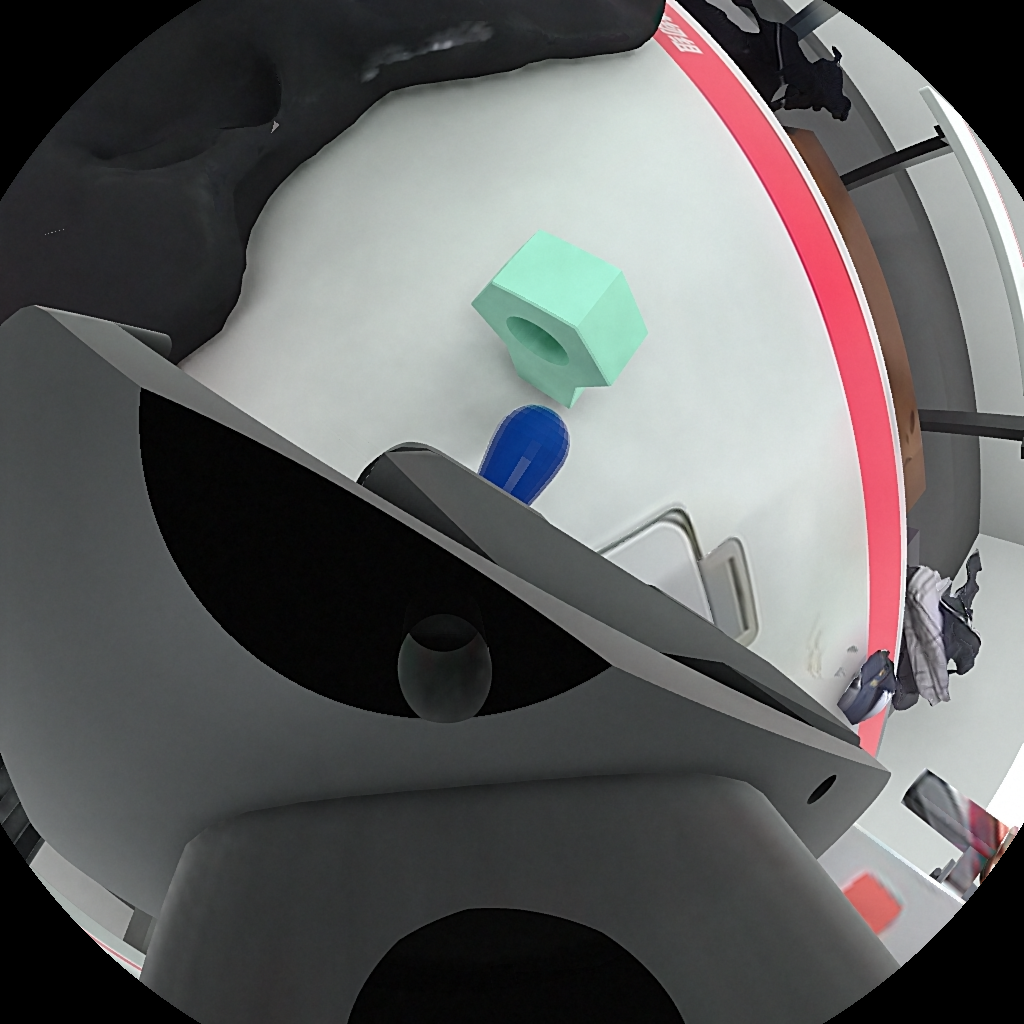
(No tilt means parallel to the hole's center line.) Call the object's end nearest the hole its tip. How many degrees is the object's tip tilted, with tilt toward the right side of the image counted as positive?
-4.6°

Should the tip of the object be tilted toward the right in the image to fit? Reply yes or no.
yes

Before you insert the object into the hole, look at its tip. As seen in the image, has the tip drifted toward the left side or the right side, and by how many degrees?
The left side, 4.6 degrees

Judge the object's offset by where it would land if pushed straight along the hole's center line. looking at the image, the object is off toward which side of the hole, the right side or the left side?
the right side

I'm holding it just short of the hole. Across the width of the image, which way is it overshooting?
To the right.

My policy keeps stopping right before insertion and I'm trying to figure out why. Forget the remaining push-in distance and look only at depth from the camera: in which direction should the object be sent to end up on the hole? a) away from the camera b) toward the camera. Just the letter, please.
a

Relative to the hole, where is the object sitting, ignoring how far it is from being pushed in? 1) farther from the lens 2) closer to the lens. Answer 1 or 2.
2
